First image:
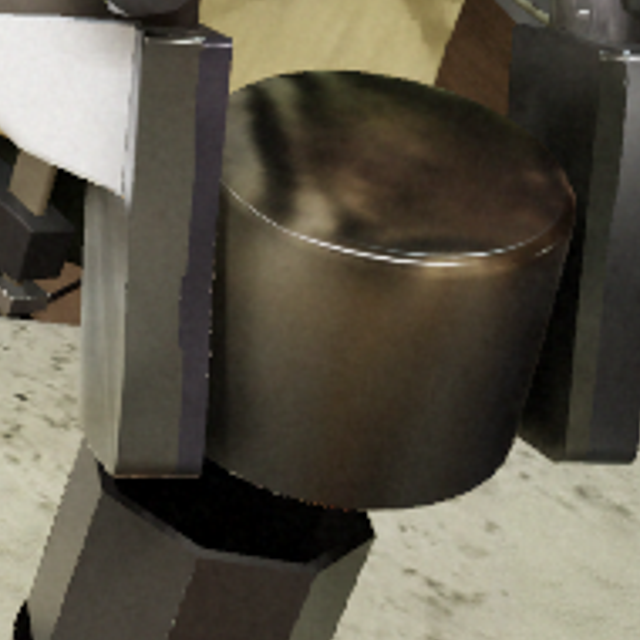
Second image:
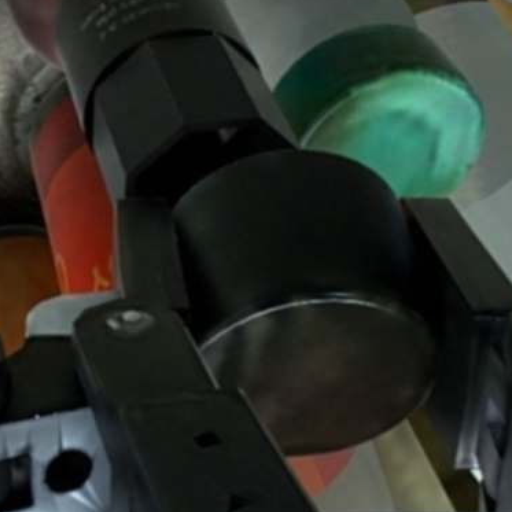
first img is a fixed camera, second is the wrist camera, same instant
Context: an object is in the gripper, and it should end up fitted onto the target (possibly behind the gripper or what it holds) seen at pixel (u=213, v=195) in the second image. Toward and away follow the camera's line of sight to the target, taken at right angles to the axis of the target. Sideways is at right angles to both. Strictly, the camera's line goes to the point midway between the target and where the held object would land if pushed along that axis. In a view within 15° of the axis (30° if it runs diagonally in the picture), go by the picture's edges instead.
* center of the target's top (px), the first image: (231, 478)
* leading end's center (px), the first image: (336, 396)
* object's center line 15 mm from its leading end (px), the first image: (368, 259)
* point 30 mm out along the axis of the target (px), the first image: (337, 203)
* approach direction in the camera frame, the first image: [-0.34, 0.81, 0.48]
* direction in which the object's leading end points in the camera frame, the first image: [-0.19, 0.80, 0.57]
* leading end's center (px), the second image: (280, 240)
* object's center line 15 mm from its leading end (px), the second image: (296, 321)
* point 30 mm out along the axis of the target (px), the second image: (277, 342)
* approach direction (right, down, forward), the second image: [-0.19, -0.65, 0.73]
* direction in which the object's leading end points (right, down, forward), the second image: [-0.03, -0.70, 0.72]
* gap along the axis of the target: 11.0 mm
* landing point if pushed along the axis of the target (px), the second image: (256, 192)
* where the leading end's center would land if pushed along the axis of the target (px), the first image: (298, 491)
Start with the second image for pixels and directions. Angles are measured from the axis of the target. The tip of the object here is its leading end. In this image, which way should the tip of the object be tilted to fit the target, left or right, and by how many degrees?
Left, 10 degrees
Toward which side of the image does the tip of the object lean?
Right
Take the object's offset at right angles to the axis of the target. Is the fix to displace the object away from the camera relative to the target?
No
